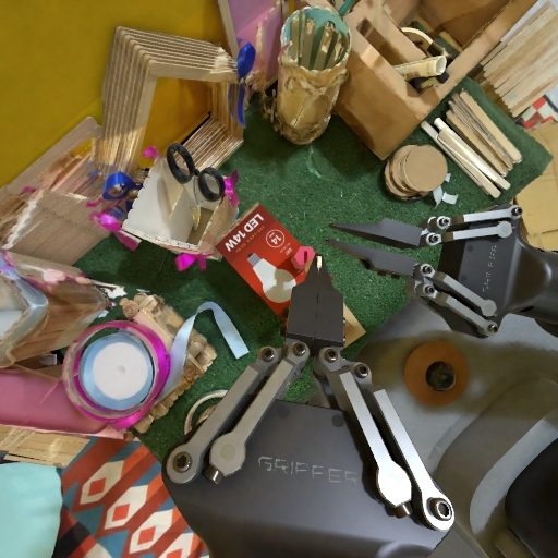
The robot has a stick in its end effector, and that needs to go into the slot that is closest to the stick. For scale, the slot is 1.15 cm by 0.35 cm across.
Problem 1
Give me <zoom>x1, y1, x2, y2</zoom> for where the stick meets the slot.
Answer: <zoom>270, 210, 380, 320</zoom>
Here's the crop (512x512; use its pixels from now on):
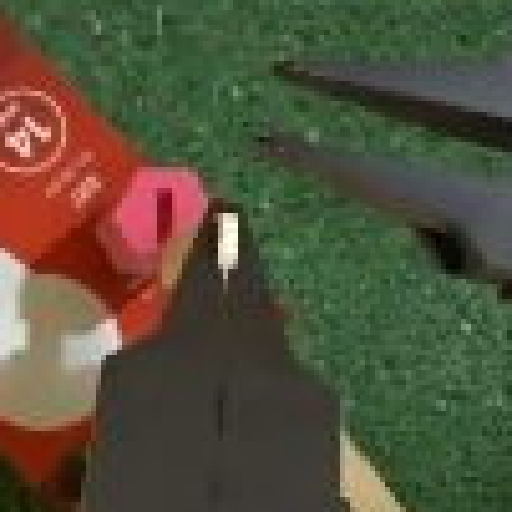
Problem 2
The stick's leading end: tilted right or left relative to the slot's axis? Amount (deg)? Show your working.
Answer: Leading end at (167,262)
50 mm back along its center line: (184,260)
If it were straight, that would be at (210,246)
The difference has a component of 25.6 px left
At about 5.8 px/mm, that's 25.6 / 5.8 = 4.4 mm
Its rear end leans asin(4.4 / 50) = 5° that way, so its leading end points right
Answer: right, 5 degrees
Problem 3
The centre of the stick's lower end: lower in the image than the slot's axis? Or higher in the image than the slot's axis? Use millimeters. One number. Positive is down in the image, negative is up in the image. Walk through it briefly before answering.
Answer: Leading end at (167,262), slot at (165,215)
Gap along the axis ≈ 1.8 mm
Pushed straight in, it lands at (166,262)
Its miss has a component of 46.8 px down in the image
Scale that way ≈ 4.75 px/mm
Offset = 46.8 / 4.75 = 9.9 mm
Answer: 9.9
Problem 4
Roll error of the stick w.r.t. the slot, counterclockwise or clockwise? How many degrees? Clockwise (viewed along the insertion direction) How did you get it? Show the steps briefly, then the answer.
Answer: Across its leading end, its midline runs from (165,282) to (169,241)
Matched to the slot, that would run from (167,283) to (167,241)
So it's rolled about 7° clockwise
Answer: clockwise, 7 degrees
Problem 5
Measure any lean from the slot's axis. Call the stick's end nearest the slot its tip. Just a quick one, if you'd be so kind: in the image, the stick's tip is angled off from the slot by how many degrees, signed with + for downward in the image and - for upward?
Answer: -3°
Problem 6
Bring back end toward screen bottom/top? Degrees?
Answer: Toward screen top, 3°
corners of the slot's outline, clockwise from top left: (156,188), (173,188), (174,243), (157,243)
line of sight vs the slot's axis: 10 degrees
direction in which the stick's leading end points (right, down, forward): [0.04, -0.04, 1.00]
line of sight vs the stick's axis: 3 degrees
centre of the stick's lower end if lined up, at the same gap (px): (166,215)
